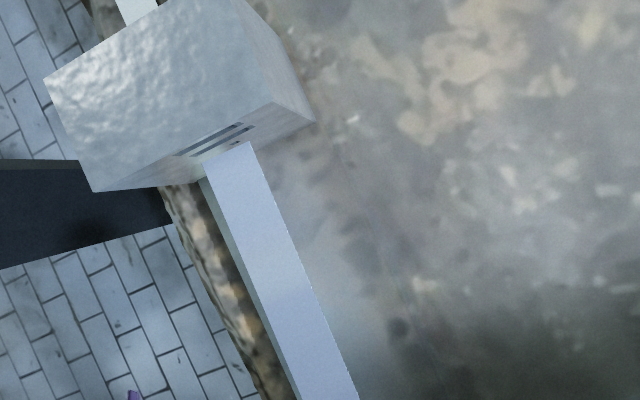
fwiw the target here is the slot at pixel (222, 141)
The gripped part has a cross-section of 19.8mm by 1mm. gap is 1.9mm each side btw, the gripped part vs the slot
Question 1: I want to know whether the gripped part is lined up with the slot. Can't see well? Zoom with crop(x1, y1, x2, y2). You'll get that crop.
crop(120, 100, 370, 350)
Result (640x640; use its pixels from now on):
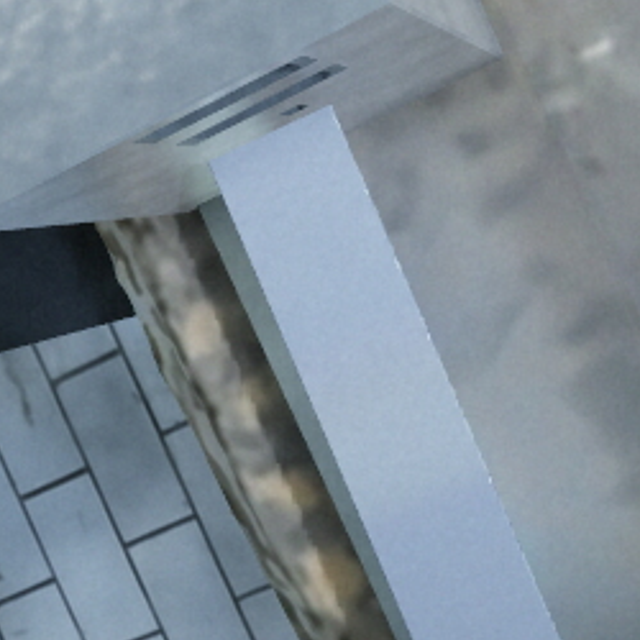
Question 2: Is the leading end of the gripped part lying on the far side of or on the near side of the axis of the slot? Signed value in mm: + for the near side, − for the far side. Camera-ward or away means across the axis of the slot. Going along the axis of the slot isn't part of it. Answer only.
6.8
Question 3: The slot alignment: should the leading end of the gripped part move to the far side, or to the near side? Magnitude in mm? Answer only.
Far side, 6.8 mm
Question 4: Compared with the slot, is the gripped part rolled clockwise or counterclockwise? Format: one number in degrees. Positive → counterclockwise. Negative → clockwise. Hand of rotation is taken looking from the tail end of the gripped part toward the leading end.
-6
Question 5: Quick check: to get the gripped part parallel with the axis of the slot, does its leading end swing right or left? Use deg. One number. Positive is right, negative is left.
-1
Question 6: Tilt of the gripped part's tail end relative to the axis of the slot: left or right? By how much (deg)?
Left, 1°
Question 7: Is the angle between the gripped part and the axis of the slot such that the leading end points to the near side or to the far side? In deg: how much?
Far side, 1°
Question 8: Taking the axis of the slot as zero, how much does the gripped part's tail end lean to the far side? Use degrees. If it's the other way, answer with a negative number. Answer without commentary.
-1
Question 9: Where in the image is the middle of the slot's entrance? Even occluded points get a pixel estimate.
(261, 106)
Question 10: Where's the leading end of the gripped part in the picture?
(269, 133)
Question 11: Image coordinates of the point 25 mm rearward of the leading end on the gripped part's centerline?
(337, 294)
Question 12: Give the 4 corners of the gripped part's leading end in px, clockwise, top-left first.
(208, 161), (328, 105), (330, 106), (211, 161)
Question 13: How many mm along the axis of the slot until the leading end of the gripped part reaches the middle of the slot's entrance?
5.6 mm
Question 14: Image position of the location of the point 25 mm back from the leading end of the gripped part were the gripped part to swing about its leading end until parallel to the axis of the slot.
(339, 293)
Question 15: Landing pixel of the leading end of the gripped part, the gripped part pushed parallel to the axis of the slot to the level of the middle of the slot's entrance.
(253, 97)
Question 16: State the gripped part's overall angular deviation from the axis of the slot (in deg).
1°
